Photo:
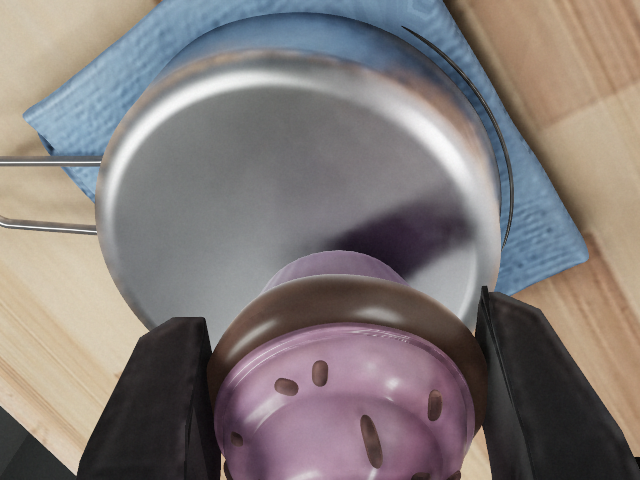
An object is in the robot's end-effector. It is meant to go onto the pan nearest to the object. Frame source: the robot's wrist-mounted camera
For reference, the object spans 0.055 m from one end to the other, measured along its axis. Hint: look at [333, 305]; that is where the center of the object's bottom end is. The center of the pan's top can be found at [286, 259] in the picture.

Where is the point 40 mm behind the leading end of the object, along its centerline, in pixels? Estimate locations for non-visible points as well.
[350, 465]
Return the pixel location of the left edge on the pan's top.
[96, 203]
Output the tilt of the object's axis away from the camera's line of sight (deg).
40.4 deg
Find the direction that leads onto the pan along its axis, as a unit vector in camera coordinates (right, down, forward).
[0.16, -0.53, 0.83]
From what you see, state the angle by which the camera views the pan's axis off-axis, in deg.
35.8 deg
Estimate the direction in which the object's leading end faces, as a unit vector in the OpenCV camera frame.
[-0.05, -0.57, 0.82]
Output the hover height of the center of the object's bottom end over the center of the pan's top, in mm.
8.9 mm
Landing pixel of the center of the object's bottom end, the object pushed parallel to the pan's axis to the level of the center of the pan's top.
[339, 281]
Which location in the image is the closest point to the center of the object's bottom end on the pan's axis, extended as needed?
[277, 283]
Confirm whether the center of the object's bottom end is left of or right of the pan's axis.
Right
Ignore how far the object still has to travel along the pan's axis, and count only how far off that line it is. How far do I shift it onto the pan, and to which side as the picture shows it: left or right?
12.4 mm to the left
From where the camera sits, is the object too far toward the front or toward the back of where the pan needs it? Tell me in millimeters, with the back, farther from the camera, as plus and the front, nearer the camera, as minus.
+1.4 mm
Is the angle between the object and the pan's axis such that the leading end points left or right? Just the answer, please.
Left
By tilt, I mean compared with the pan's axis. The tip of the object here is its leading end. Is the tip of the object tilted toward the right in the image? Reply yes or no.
no
